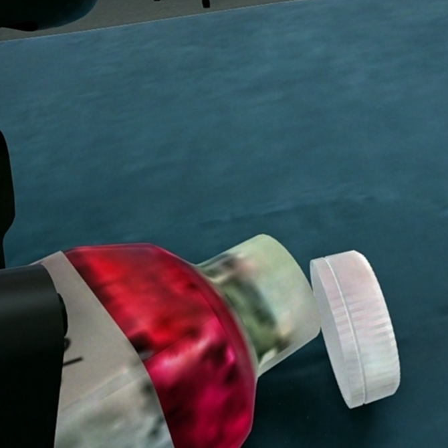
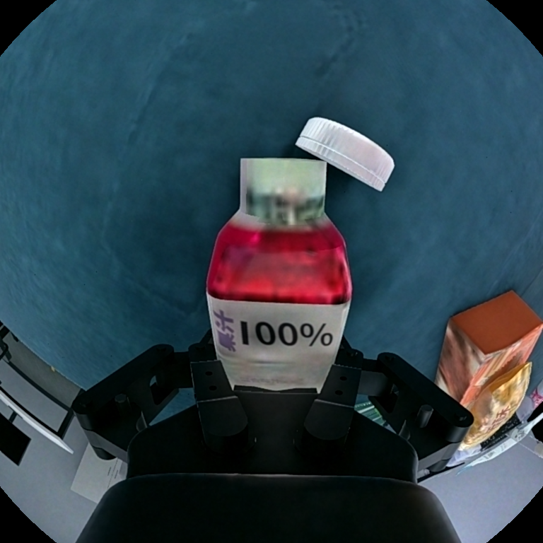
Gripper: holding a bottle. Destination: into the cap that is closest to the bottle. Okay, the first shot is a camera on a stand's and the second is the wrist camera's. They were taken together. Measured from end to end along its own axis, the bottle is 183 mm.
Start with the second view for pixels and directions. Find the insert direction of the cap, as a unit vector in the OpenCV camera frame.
[0.42, -0.78, -0.46]
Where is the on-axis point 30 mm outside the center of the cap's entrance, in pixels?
(305, 227)
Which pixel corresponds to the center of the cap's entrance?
(339, 166)
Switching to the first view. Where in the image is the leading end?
(285, 286)
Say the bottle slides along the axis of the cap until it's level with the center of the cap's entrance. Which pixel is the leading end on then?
(311, 279)
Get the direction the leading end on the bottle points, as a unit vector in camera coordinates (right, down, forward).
[0.77, -0.42, 0.49]
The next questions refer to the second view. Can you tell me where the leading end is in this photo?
(283, 158)
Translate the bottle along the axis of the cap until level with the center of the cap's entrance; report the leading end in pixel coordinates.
(292, 141)
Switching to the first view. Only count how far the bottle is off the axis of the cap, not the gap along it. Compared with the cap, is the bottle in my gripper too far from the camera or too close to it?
It's too far from the camera.
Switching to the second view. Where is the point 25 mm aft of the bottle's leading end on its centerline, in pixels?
(281, 218)
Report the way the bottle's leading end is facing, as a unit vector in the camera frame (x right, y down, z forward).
[0.02, -0.87, -0.49]
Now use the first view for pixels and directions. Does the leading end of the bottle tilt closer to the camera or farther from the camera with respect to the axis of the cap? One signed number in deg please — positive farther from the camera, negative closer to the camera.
18
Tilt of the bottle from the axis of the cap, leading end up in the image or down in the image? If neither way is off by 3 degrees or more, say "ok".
Up
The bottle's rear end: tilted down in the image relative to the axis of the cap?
Yes
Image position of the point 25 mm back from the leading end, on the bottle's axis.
(209, 330)
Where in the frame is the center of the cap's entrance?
(330, 332)
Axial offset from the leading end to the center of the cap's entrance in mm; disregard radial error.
7.6 mm
